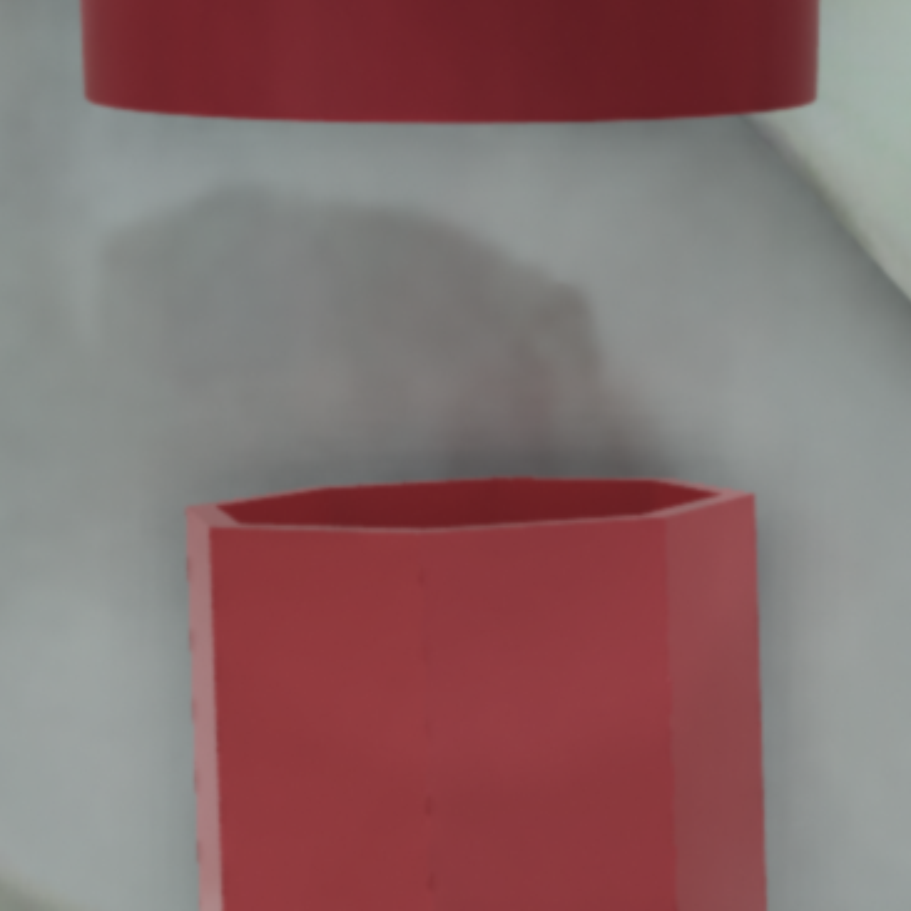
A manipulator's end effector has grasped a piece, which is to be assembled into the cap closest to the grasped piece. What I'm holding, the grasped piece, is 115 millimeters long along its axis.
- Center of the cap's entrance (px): [455, 95]
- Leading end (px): [466, 499]
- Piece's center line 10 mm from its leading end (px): [472, 699]
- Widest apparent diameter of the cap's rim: 687 px
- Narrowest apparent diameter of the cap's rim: 44 px
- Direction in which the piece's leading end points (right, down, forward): [-0.03, -1.00, -0.02]
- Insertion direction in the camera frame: [0.00, -0.98, -0.22]
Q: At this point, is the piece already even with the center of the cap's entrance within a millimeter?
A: No
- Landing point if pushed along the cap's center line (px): [462, 95]
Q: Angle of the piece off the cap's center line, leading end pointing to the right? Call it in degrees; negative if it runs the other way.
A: -1
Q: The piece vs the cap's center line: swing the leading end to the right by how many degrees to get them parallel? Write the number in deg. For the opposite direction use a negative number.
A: 1
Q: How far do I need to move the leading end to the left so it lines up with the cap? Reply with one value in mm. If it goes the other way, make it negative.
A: 0.3
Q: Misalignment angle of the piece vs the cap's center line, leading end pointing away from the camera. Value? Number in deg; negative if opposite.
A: 12
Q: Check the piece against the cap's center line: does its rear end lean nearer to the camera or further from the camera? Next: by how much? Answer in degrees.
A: Nearer, 12 deg
